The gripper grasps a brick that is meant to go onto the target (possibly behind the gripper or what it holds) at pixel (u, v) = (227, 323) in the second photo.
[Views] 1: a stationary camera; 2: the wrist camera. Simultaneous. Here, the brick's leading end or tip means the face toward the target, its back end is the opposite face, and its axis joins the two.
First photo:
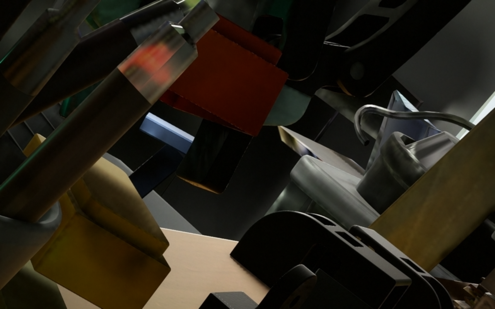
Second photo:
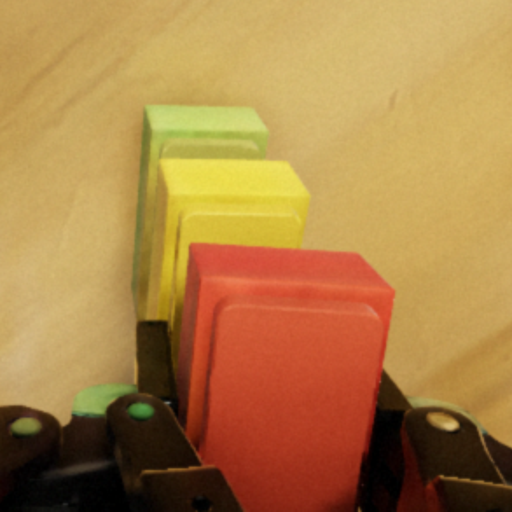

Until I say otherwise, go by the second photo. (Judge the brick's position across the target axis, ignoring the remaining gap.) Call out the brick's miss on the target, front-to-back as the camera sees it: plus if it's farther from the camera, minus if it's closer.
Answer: -3 mm

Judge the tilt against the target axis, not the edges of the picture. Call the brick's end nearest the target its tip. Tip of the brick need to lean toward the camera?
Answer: Yes

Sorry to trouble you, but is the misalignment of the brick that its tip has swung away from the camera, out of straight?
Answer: Yes
